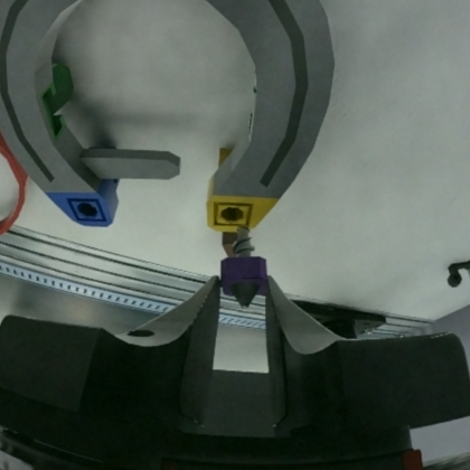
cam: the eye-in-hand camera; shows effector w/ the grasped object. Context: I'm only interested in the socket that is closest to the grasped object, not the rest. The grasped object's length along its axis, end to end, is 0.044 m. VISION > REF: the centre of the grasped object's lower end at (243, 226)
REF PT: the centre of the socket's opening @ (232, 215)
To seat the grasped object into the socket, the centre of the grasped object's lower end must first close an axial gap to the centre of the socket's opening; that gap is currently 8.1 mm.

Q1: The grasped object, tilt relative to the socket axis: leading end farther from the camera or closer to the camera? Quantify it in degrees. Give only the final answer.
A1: closer, 1°
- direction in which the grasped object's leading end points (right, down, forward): [-0.03, -0.85, 0.52]
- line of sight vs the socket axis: 52°
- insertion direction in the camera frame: [-0.03, -0.84, 0.54]
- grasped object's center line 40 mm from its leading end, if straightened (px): (244, 299)
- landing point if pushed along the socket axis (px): (243, 214)
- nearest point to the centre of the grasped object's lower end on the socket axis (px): (232, 227)
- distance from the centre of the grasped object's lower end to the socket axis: 6 mm
